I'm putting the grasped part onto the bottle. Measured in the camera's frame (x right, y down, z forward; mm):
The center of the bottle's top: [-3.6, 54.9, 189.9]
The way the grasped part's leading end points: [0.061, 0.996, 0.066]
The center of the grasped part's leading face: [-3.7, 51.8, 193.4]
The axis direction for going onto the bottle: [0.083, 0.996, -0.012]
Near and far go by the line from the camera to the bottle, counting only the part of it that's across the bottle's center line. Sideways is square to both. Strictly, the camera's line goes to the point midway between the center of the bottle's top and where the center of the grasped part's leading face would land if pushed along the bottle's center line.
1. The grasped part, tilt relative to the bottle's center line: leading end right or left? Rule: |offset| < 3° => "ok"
ok
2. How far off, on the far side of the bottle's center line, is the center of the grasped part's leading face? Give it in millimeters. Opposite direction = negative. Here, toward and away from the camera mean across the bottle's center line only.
3
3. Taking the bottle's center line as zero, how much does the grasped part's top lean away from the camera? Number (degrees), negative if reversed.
-4
